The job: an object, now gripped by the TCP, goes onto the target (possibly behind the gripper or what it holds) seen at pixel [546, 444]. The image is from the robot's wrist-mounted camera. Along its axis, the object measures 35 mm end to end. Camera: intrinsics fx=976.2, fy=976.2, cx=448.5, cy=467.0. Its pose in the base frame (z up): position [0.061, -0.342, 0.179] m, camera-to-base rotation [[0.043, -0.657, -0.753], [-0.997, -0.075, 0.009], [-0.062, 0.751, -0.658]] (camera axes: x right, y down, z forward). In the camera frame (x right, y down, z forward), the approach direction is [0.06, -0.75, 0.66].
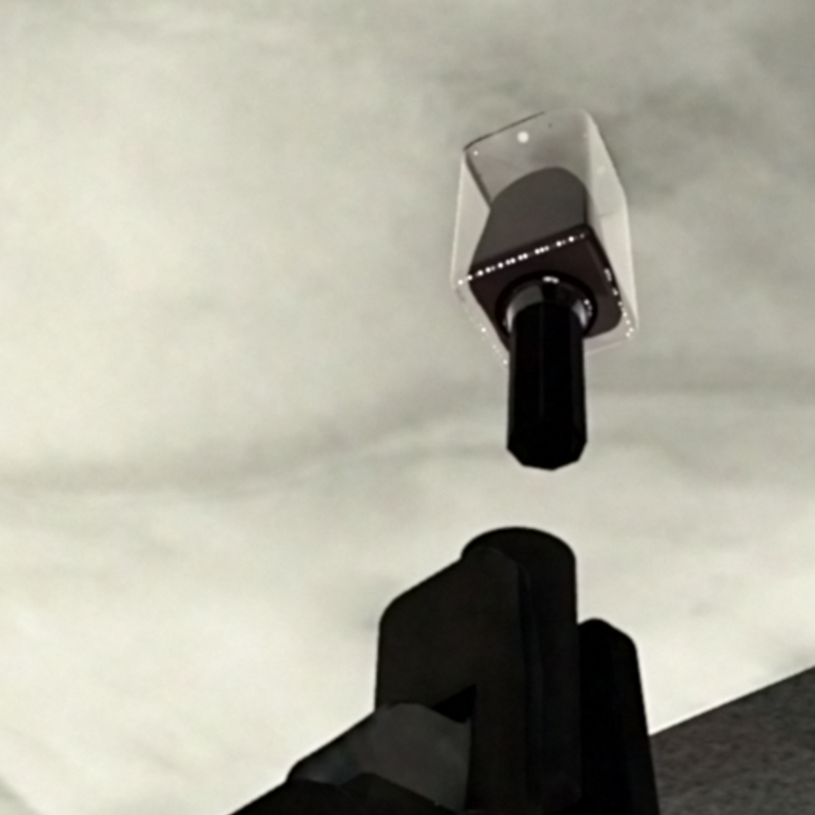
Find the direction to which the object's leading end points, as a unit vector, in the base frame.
[0.00, -0.01, -1.00]

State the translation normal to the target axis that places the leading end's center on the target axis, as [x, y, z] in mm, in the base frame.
[2.4, -3.9, 0.0]

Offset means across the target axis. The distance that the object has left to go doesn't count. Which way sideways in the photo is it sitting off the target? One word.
left

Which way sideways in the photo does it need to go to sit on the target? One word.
right
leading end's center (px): (517, 560)
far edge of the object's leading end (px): (518, 593)
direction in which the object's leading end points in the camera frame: [0.07, -0.75, 0.66]
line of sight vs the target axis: 47°
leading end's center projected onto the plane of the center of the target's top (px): (520, 453)
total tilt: 0°
